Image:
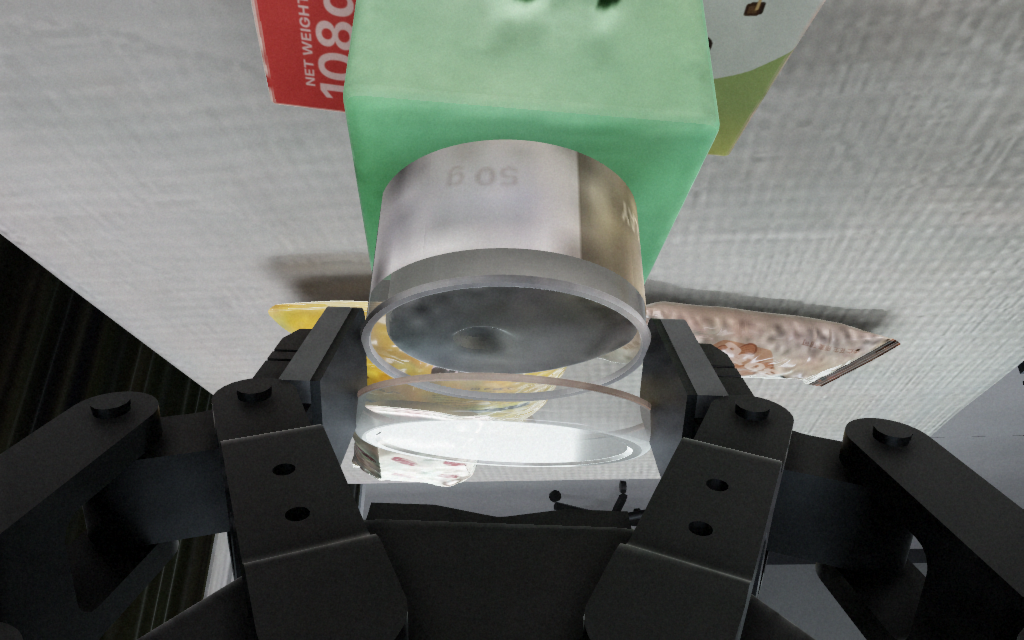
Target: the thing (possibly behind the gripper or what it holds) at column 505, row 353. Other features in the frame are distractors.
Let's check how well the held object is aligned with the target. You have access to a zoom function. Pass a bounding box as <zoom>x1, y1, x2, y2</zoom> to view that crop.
<zoom>320, 90, 790, 560</zoom>
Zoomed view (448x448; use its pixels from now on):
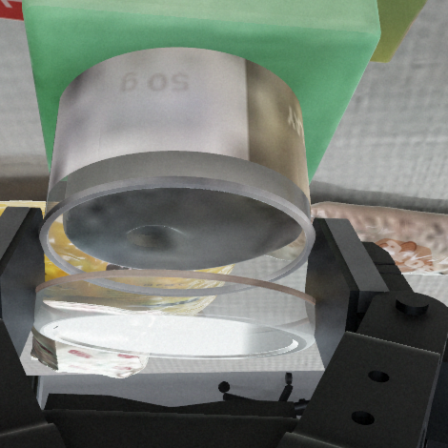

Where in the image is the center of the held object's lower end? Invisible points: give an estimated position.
(176, 304)

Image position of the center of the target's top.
(177, 250)

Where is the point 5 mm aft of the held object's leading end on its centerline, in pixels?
(175, 327)

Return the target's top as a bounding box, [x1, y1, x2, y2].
[37, 184, 317, 298]

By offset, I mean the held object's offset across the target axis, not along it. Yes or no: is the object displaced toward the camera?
No

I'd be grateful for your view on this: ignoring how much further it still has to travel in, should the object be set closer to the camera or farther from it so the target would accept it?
closer

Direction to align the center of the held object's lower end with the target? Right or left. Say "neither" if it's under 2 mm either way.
neither

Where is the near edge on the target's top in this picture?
(178, 183)

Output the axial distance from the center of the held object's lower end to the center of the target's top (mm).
9 mm

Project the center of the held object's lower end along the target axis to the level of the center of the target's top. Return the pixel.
(177, 269)

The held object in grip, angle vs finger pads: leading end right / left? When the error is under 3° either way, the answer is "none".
none

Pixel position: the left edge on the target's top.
(38, 248)

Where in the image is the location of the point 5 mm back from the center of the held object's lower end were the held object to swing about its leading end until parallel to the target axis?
(176, 326)

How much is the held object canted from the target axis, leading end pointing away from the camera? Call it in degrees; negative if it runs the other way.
-8.0

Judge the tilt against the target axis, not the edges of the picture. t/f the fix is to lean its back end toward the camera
true

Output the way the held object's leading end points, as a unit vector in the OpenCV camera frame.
[0.05, -0.95, 0.31]
